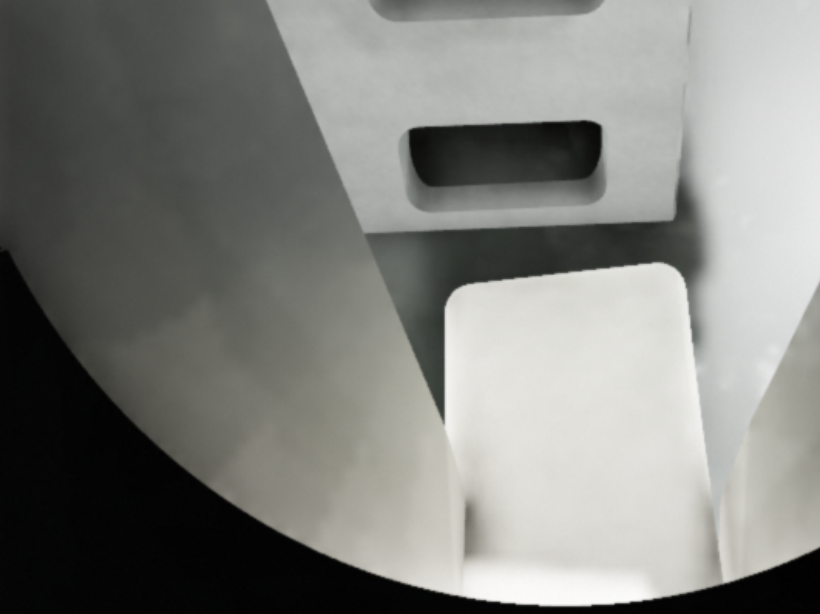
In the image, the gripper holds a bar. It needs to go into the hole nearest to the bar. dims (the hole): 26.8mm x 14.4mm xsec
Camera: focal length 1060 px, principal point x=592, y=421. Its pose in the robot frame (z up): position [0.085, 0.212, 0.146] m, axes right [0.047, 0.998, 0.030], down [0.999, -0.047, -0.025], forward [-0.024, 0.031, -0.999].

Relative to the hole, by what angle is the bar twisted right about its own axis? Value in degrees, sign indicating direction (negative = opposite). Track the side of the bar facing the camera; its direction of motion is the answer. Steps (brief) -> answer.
Across its leading end, its midline runs from x=457, y=310 to x=678, y=283
Matched to the hole, that would run from x=455, y=303 to x=678, y=290
So it's rolled about 7° left
=> -7
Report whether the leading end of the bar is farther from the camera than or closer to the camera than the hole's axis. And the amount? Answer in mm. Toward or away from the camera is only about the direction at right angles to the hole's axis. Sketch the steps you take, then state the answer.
Leading end at x=567, y=296, hole at x=504, y=168
Gap along the axis ≈ 28.1 mm
Pushed straight in, it lands at x=557, y=128
Its miss has a component of 38.3 px closer to the camera
Scale that way ≈ 6.17 px/mm
Offset = 38.3 / 6.17 = 6.2 mm
=> closer, 6.2 mm
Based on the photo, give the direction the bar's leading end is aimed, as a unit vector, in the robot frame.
[-0.90, -0.01, -0.44]
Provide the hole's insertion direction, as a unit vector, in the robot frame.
[-0.83, 0.00, -0.56]
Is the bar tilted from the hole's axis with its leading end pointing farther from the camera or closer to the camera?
closer
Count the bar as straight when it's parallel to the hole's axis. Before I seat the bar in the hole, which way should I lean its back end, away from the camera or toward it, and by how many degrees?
Toward the camera, by 8 degrees.
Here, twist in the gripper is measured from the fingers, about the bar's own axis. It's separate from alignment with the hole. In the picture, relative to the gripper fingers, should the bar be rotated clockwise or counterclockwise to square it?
It should be rotated clockwise.
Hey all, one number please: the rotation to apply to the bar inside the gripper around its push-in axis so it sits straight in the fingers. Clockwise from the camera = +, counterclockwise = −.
7°
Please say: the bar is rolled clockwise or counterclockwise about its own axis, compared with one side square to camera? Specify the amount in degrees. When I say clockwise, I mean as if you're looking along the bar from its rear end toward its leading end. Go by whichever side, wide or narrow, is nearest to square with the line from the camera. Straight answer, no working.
counterclockwise, 5 degrees
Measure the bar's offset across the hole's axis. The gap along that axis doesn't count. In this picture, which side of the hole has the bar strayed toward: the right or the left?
It has strayed toward the right.
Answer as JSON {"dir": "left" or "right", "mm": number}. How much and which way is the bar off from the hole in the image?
{"dir": "right", "mm": 6.9}
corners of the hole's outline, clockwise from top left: x=392, y=127, x=608, y=119, x=607, y=205, x=409, y=213
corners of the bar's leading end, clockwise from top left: x=443, y=278, x=675, y=250, x=680, y=314, x=469, y=339
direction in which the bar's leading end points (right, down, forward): [-0.07, -0.89, 0.46]
